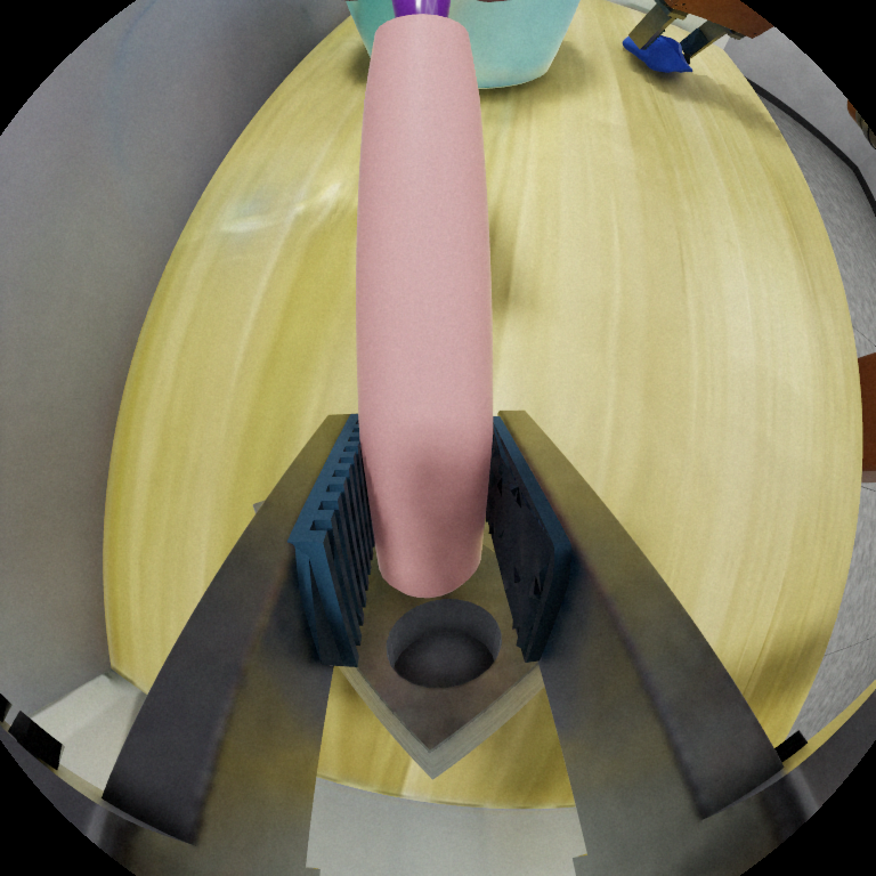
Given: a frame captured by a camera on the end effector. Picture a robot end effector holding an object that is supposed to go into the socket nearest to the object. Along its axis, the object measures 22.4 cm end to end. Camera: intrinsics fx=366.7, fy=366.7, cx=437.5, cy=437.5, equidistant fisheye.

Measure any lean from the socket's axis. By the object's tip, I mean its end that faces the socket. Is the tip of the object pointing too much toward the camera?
No

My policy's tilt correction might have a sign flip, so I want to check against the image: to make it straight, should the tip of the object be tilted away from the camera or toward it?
The tip should be tilted toward the camera.

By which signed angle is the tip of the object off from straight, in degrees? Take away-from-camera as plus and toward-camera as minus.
+3°

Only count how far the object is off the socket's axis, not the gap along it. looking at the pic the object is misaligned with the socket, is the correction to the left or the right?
to the right

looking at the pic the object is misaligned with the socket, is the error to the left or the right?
to the left

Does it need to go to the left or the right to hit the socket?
right

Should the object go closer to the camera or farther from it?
Closer

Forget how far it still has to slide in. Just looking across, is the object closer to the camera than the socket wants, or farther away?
farther away
